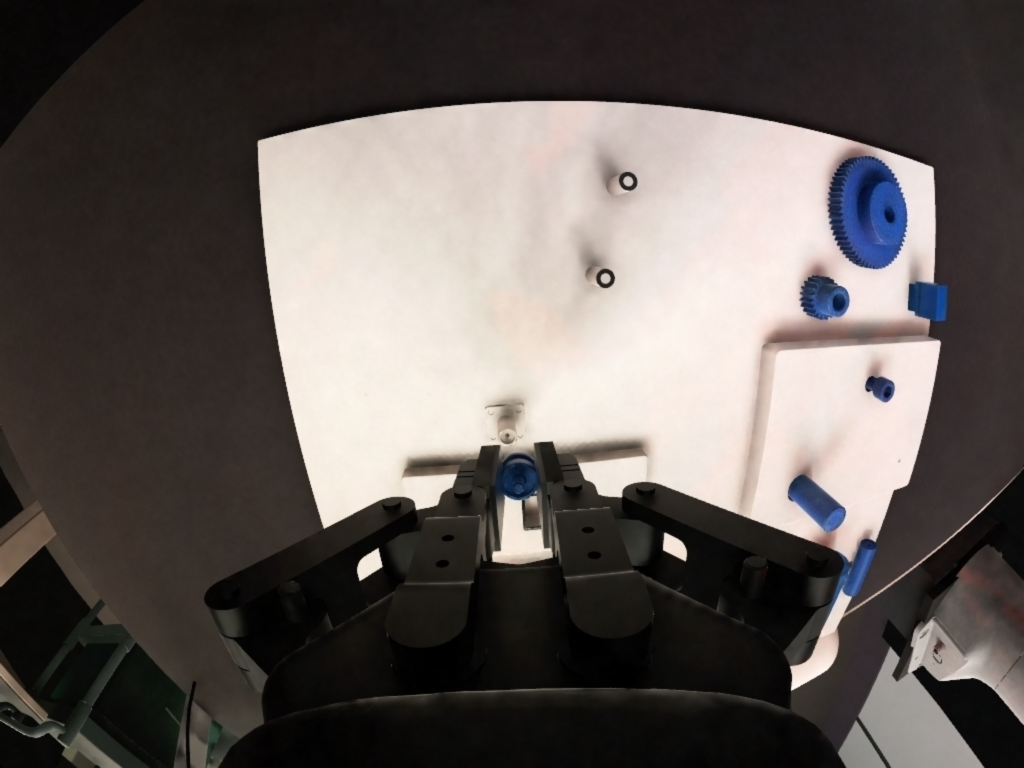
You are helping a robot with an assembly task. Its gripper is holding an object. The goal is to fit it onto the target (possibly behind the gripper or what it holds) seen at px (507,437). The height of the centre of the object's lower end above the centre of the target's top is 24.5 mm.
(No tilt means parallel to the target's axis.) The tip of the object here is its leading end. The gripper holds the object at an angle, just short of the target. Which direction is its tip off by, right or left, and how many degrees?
Right, 3 degrees

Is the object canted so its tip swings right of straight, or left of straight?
Right
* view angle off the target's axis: 25 deg
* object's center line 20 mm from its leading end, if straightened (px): x=523, y=498

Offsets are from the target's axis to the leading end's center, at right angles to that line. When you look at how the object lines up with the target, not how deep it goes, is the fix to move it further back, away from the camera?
No

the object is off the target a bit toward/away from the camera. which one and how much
away, 2.5 mm

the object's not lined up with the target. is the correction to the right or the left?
to the left
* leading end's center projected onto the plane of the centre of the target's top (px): x=514, y=442
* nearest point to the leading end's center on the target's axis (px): x=511, y=465
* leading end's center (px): x=519, y=469

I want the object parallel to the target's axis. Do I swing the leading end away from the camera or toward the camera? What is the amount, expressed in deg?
toward, 14 deg
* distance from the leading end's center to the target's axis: 0.0037 m
